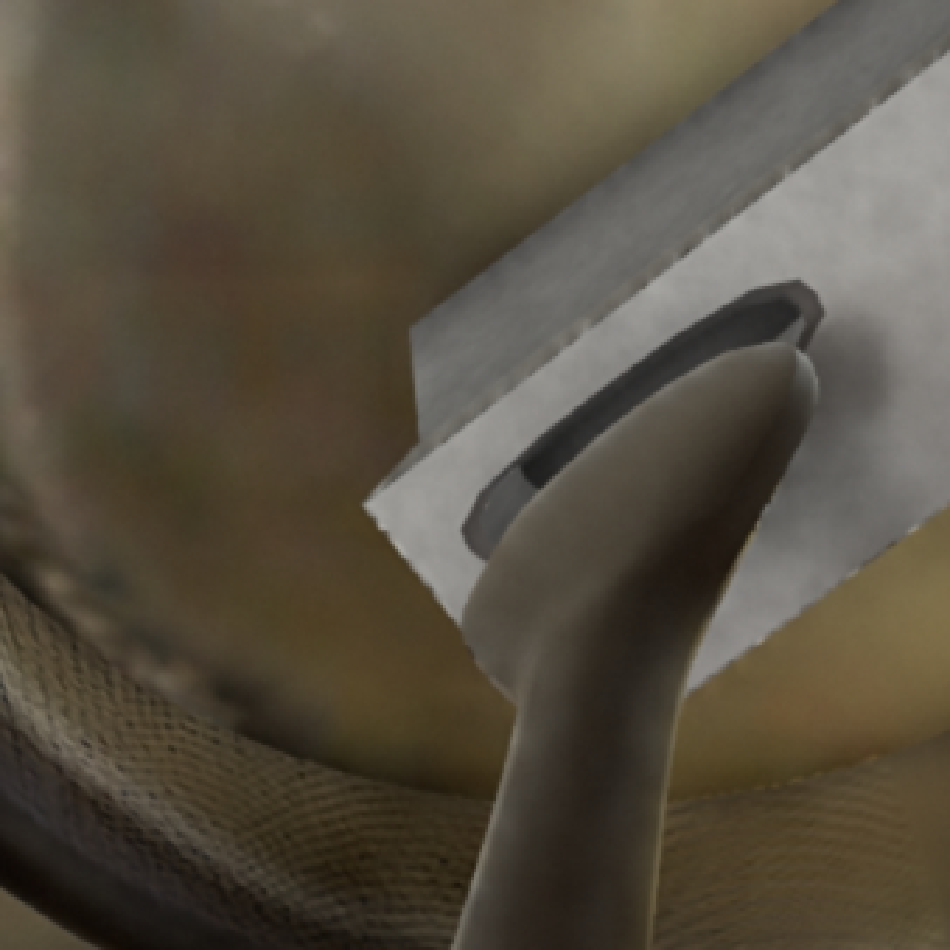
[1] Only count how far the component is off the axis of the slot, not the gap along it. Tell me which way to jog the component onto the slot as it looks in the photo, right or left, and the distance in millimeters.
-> Left, 2 millimeters

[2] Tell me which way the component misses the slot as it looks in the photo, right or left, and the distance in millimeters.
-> Right, 2 millimeters

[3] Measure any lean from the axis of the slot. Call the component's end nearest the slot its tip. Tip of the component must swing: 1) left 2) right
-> 2

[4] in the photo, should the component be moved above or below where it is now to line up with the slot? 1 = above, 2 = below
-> 2

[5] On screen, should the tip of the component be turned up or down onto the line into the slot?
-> down
